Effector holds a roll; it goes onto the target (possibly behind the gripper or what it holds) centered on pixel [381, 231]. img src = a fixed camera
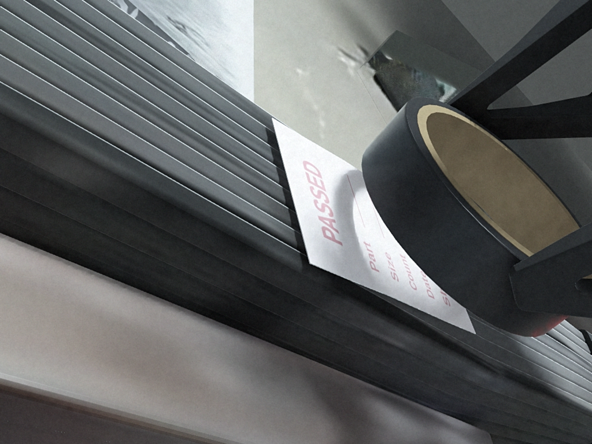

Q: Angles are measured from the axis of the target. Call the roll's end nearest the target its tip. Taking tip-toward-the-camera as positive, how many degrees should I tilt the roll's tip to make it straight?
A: 4 degrees
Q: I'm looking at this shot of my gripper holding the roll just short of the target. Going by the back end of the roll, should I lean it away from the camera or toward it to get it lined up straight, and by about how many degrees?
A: Away from the camera, 4°
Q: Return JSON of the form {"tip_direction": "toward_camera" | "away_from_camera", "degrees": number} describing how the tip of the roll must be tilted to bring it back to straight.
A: {"tip_direction": "toward_camera", "degrees": 4}
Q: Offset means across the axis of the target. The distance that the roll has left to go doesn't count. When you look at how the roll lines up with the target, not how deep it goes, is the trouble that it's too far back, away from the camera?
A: Yes
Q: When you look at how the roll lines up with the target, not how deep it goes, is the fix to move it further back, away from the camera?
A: No
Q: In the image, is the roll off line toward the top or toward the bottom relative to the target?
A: Toward the bottom
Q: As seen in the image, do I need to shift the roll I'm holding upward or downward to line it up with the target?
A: upward
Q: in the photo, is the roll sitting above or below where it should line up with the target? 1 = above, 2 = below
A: 2
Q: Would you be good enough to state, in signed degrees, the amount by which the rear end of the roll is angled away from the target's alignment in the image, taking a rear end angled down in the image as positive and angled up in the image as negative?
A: -10°
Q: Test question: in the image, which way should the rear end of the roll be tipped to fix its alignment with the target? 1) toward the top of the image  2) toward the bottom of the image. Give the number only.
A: 2
